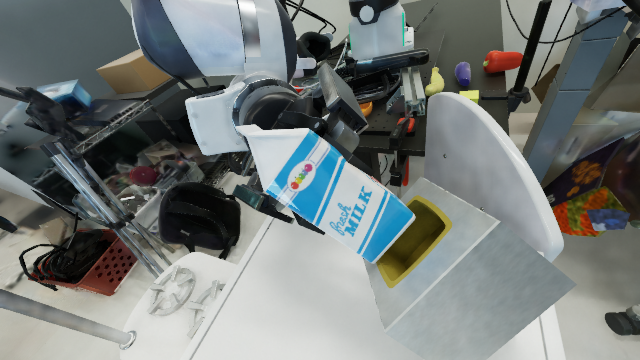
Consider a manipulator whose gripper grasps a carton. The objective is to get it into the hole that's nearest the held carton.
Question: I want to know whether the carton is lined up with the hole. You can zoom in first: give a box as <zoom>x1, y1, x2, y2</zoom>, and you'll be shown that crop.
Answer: <zoom>170, 20, 510, 360</zoom>
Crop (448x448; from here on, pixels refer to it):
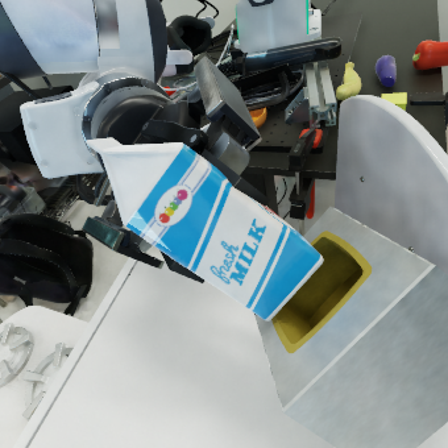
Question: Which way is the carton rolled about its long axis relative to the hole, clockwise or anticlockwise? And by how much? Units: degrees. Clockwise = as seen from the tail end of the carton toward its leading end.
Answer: anticlockwise, 2°
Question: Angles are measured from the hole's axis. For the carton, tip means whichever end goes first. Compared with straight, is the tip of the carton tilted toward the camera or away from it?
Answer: The tip is tilted 3° away from the camera.
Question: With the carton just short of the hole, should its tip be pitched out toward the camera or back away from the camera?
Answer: Out toward the camera
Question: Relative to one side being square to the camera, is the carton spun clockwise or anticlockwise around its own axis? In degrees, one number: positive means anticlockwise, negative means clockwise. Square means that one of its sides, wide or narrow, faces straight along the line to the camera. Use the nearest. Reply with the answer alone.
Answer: -10
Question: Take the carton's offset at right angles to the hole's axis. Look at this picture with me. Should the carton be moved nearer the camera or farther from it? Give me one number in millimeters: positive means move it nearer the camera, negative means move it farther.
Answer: +19.9 mm
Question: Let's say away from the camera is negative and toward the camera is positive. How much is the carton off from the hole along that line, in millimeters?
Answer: -19.9 mm
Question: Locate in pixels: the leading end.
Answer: [283, 273]
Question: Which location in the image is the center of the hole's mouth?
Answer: [309, 284]
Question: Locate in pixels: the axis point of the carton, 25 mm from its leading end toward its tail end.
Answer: [244, 245]
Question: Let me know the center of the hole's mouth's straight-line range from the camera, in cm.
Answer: 14.7 cm
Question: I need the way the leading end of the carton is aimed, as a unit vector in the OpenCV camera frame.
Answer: [0.79, 0.58, 0.19]
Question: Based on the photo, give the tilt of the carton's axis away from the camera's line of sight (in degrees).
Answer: 60°
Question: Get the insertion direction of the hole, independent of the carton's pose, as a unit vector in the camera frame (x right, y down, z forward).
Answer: [0.79, 0.59, 0.14]
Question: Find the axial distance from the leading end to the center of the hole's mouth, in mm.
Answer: 2.4 mm
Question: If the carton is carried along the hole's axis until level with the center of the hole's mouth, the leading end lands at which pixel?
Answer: [287, 276]
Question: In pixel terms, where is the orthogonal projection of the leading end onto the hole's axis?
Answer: [305, 281]
